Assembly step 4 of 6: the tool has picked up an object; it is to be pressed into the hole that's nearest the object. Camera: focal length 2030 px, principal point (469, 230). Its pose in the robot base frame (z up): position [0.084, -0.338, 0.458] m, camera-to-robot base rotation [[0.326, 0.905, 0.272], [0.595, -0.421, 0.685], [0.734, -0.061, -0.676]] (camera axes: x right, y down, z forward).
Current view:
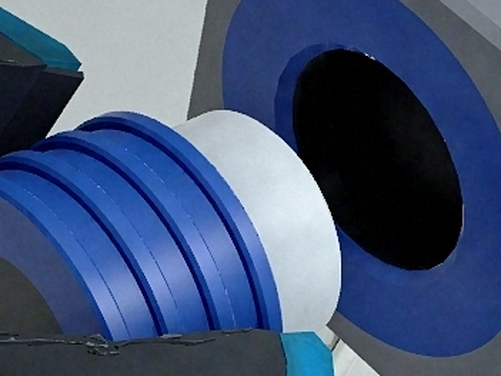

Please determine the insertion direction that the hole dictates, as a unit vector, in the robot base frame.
[0.00, 0.99, 0.11]

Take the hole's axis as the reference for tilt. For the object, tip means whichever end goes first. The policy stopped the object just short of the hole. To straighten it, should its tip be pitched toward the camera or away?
Its tip should be pitched toward the camera.

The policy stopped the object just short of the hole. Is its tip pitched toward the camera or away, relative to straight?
Its tip is pitched away from the camera.

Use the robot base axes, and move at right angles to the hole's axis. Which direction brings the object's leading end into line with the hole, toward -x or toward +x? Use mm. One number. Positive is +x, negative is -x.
0.3

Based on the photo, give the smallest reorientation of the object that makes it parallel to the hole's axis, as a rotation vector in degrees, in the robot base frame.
[1, 0, 3]

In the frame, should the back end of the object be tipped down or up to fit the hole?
down

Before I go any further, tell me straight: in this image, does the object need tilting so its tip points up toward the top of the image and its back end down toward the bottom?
Yes

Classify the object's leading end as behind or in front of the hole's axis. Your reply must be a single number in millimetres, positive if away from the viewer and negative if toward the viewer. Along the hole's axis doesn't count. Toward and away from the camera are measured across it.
0.2

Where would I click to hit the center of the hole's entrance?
(365, 166)

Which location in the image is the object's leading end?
(260, 223)

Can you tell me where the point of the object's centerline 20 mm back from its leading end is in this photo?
(141, 283)

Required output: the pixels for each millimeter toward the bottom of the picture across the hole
7.4

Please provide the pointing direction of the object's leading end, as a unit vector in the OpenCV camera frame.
[0.68, -0.37, 0.63]

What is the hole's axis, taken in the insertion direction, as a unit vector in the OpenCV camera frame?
[0.67, -0.42, 0.61]

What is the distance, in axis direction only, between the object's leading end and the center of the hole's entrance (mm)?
19.0 mm

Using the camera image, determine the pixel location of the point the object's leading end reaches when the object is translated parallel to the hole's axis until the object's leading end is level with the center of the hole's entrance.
(363, 164)

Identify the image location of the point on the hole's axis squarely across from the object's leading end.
(263, 225)
